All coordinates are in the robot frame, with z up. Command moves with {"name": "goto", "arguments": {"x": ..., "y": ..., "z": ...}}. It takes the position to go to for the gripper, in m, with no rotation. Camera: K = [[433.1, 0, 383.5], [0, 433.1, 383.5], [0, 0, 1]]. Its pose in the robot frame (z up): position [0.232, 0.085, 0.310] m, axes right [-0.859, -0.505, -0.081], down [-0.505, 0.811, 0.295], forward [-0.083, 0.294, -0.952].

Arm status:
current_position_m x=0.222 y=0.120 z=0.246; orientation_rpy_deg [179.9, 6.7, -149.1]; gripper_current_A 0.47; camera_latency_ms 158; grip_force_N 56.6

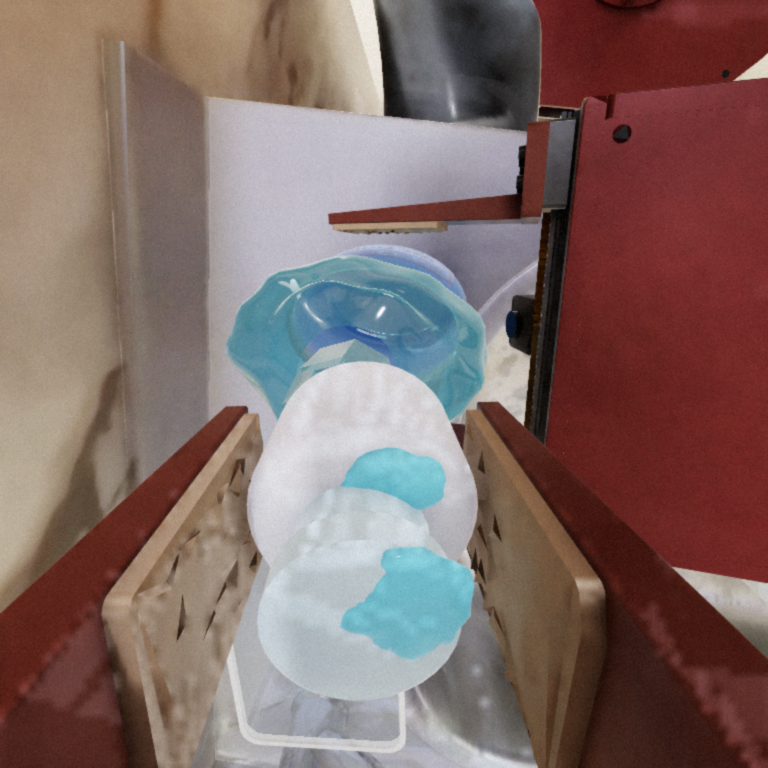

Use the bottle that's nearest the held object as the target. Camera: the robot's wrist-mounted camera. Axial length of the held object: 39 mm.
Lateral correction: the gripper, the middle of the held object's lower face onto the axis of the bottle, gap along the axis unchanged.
{"name": "goto", "arguments": {"x": 0.229, "y": 0.126, "z": 0.246}}
